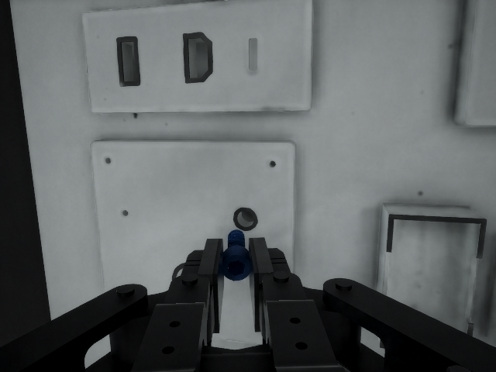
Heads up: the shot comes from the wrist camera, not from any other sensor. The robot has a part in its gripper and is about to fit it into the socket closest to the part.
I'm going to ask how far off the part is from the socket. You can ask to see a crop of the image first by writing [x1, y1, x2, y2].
[170, 190, 270, 290]
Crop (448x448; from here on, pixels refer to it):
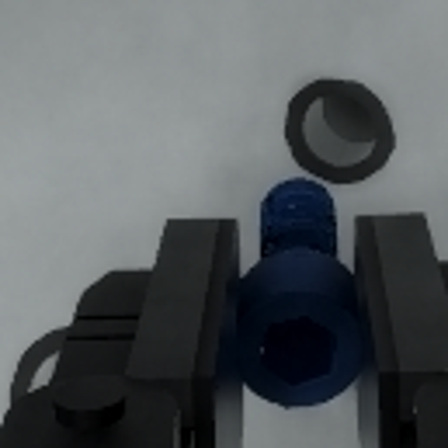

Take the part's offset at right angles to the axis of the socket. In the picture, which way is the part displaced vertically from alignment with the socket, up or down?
Down

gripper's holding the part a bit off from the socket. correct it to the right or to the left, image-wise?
to the right

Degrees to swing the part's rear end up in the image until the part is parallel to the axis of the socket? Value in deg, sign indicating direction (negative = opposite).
8

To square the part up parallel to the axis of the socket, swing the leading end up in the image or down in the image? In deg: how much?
8° down

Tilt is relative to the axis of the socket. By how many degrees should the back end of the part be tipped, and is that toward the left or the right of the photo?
14°, toward the left.
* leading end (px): x=297, y=209
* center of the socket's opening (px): x=338, y=131
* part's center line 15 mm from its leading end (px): x=298, y=278
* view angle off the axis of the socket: 21°
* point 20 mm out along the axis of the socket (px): x=294, y=186
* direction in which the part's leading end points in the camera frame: [-0.03, -0.33, 0.94]
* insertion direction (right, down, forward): [0.22, -0.20, 0.96]
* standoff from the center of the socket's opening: 11.4 mm
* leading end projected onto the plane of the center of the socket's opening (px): x=322, y=177
